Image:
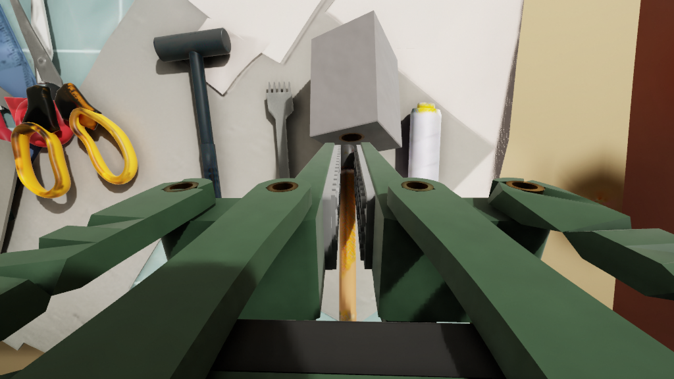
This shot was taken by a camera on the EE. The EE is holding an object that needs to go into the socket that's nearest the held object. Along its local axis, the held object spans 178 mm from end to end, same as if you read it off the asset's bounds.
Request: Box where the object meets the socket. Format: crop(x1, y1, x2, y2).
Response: crop(310, 110, 410, 210)
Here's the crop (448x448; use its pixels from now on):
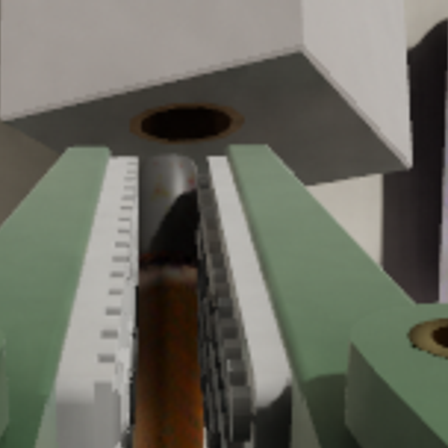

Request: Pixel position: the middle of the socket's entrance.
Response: (186, 124)

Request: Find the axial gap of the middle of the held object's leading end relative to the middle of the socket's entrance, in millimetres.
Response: 6.5 mm

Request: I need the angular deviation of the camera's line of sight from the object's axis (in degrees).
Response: 70°

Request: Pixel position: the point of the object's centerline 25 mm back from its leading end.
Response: (167, 375)

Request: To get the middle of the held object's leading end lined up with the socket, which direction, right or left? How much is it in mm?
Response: right, 2.4 mm

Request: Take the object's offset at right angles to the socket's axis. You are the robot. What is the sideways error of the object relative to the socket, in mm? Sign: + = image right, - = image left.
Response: -2.4 mm

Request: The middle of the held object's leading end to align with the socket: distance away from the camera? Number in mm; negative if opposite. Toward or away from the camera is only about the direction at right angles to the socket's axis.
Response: 4.4

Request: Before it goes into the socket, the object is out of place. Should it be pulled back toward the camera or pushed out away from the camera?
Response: Pushed out

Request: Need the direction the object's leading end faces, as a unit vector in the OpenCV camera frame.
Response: [0.01, -0.98, 0.18]

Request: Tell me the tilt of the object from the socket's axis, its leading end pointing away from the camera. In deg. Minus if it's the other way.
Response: 0

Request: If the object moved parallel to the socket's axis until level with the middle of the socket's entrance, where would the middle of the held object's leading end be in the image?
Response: (166, 110)

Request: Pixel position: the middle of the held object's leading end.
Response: (166, 163)

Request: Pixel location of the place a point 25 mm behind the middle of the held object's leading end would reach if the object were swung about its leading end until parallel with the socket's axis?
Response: (169, 375)
